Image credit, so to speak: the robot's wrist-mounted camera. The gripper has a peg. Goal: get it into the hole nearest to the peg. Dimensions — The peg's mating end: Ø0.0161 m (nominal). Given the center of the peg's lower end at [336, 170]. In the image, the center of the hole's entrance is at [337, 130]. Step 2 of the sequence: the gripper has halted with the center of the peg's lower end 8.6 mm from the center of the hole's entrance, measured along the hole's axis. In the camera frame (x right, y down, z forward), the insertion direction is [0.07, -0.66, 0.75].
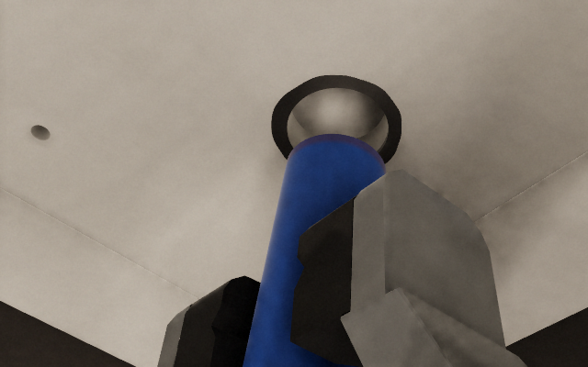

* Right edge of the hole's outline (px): [388, 132]
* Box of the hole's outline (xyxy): [287, 88, 388, 168]
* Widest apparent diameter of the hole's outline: 101 px
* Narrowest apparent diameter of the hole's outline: 81 px
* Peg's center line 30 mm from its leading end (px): [313, 328]
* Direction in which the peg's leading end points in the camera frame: [0.14, -0.69, 0.71]
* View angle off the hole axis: 37 degrees
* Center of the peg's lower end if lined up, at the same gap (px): [336, 163]
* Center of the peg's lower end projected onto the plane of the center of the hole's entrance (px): [337, 137]
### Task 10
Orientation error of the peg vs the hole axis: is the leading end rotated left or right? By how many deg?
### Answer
Right, 4 degrees
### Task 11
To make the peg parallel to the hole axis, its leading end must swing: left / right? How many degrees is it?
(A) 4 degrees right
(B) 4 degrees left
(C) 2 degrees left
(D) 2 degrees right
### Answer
B
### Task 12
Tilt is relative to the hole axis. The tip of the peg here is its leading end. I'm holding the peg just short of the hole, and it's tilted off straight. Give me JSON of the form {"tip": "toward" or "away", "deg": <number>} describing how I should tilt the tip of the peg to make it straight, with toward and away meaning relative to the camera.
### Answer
{"tip": "away", "deg": 3}
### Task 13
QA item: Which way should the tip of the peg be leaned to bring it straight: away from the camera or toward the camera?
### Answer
The tip should be leaned 3° away from the camera.
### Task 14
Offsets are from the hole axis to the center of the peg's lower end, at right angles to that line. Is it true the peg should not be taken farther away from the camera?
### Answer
Yes
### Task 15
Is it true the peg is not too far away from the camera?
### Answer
No
